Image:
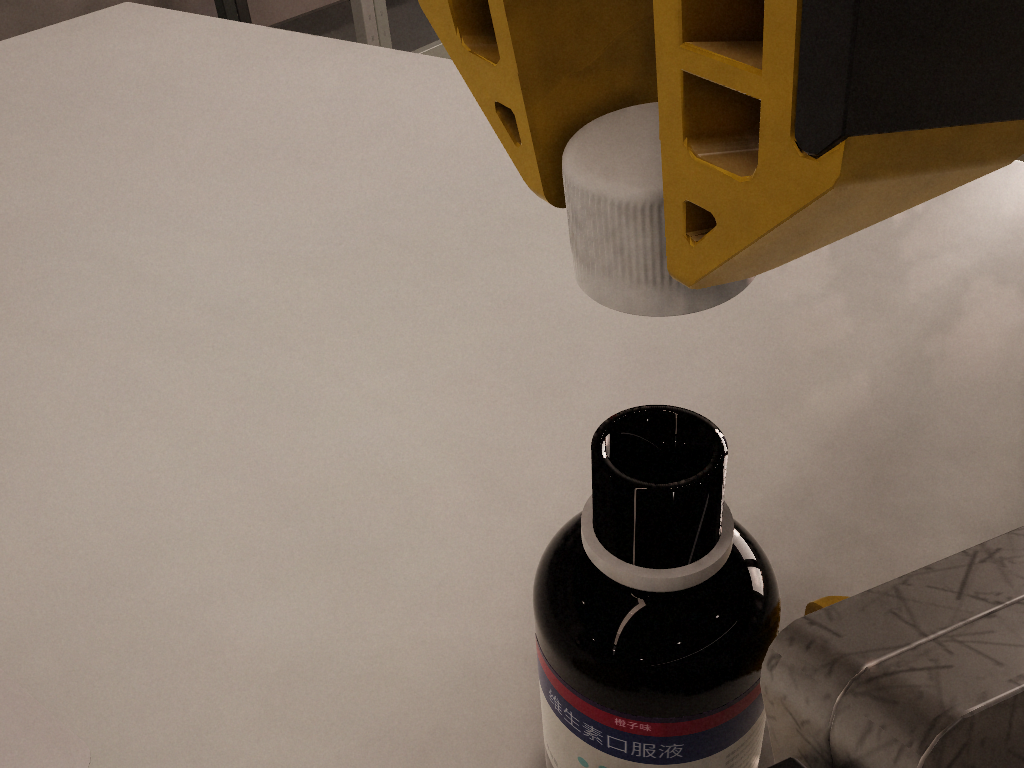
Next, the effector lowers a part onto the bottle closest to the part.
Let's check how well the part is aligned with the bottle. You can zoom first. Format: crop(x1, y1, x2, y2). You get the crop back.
crop(430, 50, 930, 550)
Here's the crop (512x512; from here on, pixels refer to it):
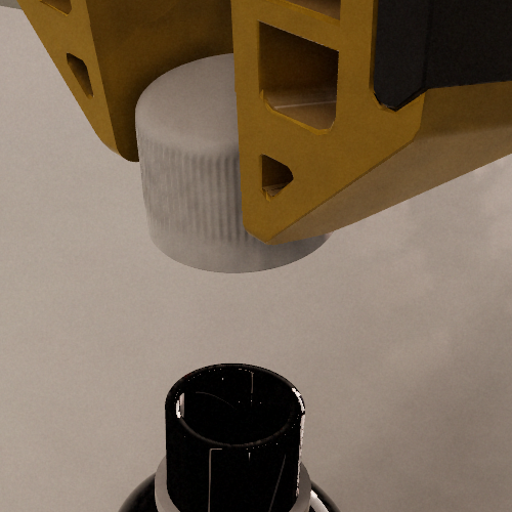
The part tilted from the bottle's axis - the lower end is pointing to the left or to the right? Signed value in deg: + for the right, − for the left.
3.7
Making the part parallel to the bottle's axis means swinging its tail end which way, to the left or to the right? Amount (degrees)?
Right, 3.7°
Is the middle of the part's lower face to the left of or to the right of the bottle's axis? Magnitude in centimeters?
Right, 0.02 cm
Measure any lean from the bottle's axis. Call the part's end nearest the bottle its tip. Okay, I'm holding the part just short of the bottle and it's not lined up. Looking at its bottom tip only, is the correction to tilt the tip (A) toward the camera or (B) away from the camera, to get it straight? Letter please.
A
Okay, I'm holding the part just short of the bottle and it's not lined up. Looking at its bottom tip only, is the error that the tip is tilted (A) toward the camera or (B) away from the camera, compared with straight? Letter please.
B
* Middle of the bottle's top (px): (234, 405)
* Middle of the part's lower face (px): (241, 216)
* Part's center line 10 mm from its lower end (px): (238, 156)
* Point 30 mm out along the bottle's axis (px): (239, 252)
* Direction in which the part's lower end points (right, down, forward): [0.14, 0.76, 0.64]
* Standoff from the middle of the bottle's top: 3.63 cm
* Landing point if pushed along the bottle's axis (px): (235, 407)
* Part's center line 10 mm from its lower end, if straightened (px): (243, 153)
